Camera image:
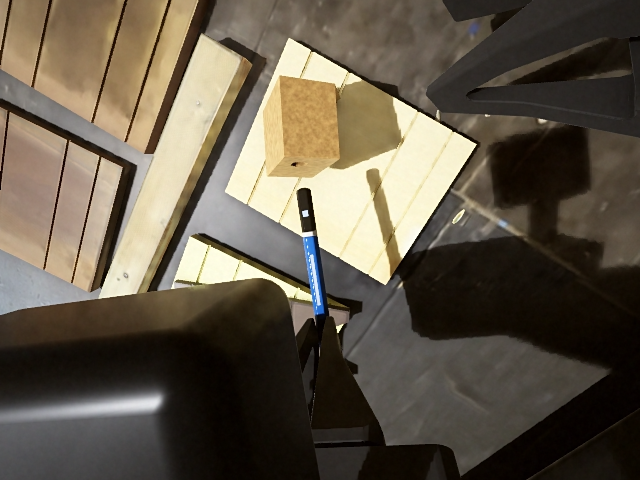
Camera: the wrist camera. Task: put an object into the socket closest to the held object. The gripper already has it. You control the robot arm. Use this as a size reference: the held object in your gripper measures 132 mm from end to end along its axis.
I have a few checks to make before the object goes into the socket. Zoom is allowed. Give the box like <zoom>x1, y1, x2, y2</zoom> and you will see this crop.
<zoom>240, 150, 350, 260</zoom>
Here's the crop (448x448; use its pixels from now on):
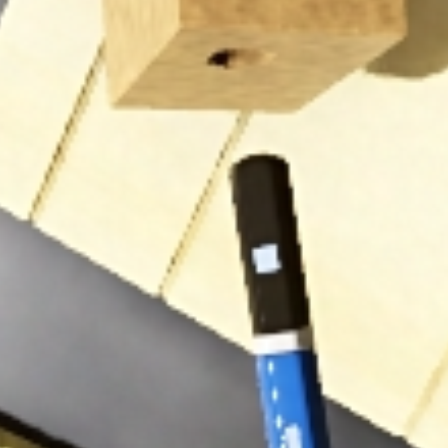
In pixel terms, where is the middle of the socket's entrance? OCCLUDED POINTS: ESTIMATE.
[240, 58]
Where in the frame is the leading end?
[256, 154]
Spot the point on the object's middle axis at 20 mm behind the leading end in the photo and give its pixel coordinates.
[279, 308]
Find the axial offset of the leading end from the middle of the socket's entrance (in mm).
11.6 mm
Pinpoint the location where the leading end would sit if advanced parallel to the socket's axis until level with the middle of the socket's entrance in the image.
[250, 65]
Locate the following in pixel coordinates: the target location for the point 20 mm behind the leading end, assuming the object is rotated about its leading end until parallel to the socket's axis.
[265, 309]
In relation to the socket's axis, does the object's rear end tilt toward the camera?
no
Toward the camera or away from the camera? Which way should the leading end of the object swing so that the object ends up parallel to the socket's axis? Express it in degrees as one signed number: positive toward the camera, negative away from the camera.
-5.4
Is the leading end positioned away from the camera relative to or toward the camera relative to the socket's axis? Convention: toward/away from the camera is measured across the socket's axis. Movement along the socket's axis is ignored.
away
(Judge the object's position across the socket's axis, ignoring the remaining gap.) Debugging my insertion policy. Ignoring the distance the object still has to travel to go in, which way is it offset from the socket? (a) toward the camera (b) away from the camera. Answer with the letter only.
b
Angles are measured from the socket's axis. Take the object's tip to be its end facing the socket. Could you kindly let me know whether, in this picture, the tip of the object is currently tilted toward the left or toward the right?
The tip is tilted toward the left.
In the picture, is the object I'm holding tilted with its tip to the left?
Yes
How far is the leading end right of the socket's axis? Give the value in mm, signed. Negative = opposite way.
1.2
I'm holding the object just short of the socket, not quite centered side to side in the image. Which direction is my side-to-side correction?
Leftward.
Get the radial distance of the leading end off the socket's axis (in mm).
3.8 mm
